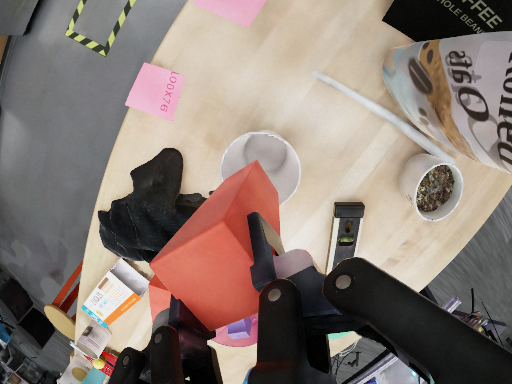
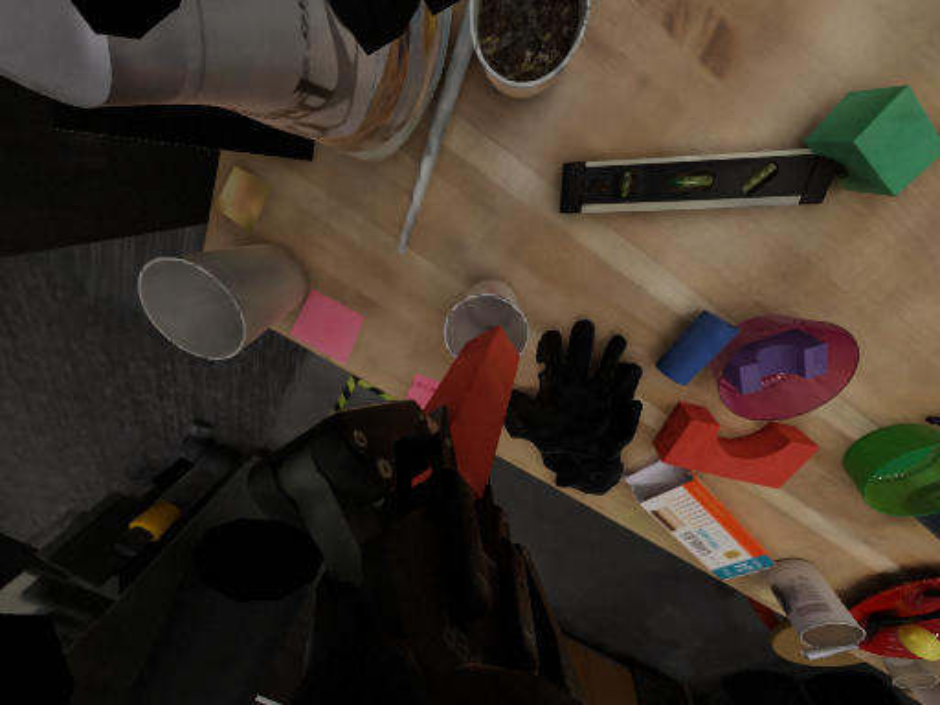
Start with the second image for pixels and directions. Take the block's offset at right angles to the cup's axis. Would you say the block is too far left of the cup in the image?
No
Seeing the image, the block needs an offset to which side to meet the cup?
The left
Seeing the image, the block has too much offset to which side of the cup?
The right
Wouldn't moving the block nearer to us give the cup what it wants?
Yes
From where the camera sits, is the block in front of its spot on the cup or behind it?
behind
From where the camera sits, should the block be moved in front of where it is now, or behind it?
in front
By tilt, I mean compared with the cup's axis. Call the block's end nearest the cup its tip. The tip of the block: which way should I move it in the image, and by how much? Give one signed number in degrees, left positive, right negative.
8°
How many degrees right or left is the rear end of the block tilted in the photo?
8° left.
